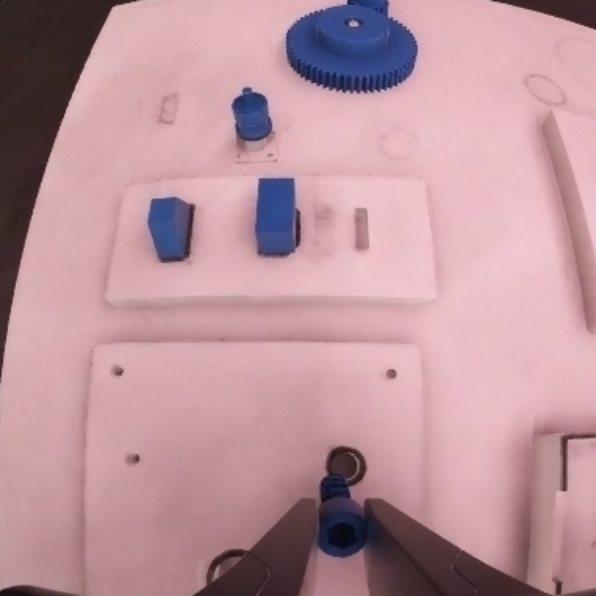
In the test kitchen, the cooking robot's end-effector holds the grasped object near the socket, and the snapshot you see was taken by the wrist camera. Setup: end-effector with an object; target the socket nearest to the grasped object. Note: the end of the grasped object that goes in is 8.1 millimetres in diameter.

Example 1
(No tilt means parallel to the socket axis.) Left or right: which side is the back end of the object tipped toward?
Right

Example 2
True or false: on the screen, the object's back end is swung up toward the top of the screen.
False

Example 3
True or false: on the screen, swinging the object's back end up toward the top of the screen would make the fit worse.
False

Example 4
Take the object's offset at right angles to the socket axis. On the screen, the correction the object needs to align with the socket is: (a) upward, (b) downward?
(a) upward

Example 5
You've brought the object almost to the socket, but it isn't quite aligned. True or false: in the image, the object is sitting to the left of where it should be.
True
